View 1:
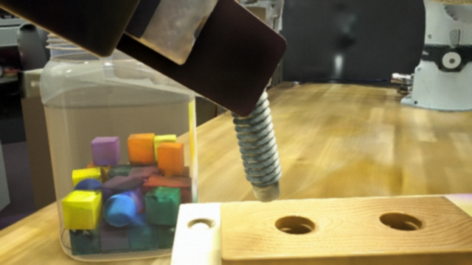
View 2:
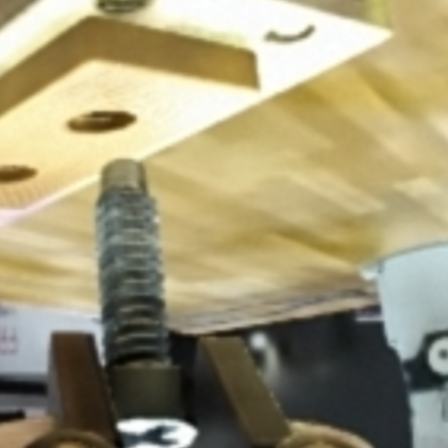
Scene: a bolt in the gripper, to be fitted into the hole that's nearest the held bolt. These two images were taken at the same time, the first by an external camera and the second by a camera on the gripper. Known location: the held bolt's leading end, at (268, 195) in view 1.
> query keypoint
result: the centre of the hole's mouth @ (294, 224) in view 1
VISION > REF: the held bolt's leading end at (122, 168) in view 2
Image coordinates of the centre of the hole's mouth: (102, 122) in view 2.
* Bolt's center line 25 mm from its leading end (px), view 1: (253, 126)
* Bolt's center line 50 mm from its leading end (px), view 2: (141, 434)
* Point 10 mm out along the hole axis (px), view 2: (107, 172)
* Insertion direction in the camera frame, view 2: [-0.06, -0.98, 0.19]
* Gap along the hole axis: 1.2 cm
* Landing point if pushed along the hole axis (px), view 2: (115, 104)
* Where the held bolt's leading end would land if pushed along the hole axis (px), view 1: (267, 230)
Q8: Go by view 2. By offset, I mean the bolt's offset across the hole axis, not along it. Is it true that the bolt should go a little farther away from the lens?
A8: Yes
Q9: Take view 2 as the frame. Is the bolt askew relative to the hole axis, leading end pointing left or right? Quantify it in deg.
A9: Right, 1°
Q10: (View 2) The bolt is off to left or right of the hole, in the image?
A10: Right
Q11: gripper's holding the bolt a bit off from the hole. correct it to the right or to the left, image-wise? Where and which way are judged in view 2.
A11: to the left
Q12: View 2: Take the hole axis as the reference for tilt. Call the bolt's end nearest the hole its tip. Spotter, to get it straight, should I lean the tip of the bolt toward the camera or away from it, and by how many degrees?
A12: Toward the camera, 16°
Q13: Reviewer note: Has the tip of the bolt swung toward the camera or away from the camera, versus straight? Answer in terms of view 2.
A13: The tip has swung 16° away from the camera.
